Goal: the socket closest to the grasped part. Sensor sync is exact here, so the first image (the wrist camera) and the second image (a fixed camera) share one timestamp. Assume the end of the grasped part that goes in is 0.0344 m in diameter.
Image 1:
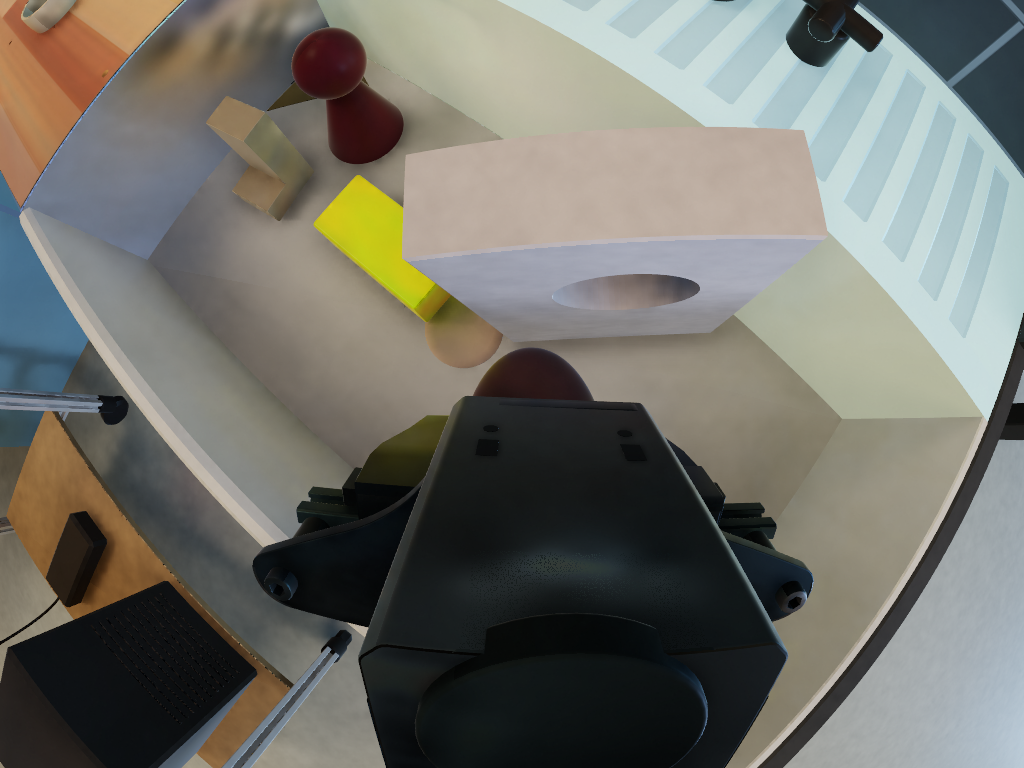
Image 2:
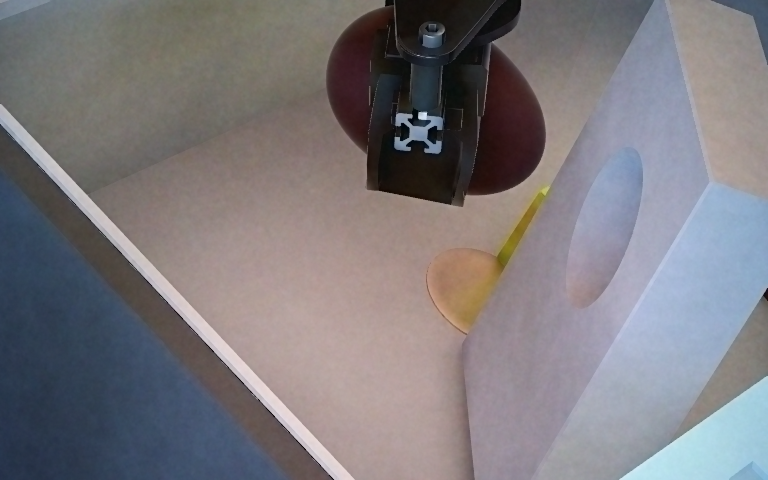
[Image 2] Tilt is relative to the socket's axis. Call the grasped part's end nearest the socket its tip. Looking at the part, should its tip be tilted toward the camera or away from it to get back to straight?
toward
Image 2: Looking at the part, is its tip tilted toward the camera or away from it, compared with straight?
away
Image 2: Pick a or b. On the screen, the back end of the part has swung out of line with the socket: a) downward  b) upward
b
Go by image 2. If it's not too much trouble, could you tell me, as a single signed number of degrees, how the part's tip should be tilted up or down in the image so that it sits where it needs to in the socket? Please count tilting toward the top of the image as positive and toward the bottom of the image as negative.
+11.5°
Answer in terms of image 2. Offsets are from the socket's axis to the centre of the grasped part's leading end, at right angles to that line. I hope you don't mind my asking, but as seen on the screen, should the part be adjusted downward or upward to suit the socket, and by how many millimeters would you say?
Downward, 9.0 mm
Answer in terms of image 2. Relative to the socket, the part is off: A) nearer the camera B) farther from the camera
B
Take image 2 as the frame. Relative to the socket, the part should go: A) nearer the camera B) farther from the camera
A
